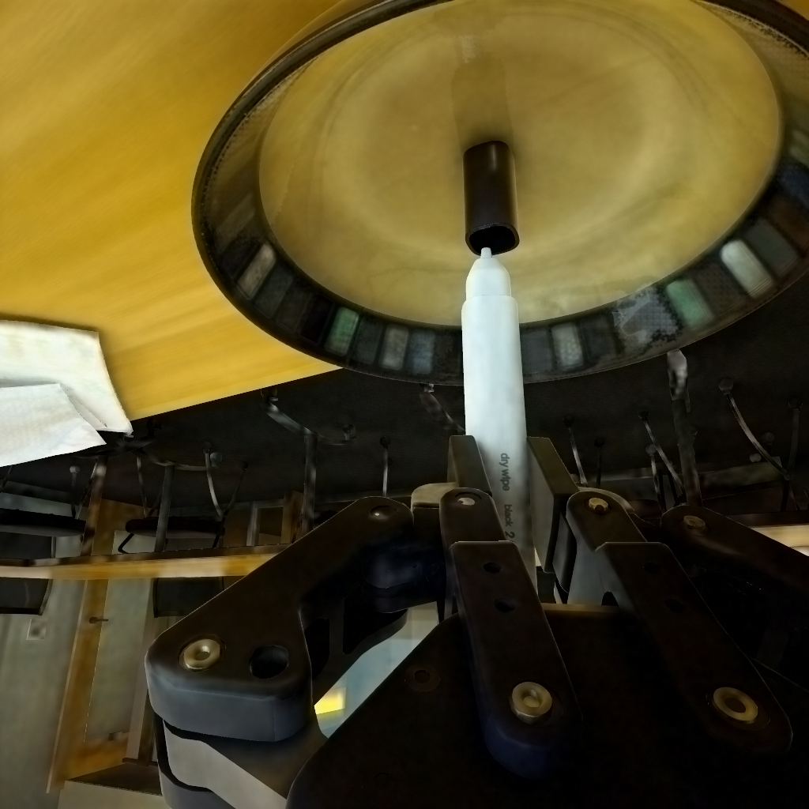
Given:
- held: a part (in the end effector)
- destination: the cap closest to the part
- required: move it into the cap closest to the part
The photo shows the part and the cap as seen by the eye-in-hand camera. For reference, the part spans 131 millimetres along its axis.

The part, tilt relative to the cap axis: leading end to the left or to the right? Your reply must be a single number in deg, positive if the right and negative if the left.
0
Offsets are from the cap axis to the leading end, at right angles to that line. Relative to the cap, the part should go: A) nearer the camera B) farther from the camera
A
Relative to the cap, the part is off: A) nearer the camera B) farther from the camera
B
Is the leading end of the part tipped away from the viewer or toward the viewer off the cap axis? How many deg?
4 deg away
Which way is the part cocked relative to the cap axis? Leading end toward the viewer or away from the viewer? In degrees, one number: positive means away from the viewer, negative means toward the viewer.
4
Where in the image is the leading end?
(485, 248)
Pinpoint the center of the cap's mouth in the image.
(492, 240)
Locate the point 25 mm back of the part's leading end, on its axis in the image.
(489, 309)
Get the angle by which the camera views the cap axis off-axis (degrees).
55
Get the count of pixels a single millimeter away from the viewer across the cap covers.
1.7
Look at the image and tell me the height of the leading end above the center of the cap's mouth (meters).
0.0018
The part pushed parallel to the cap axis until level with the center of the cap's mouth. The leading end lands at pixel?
(485, 244)
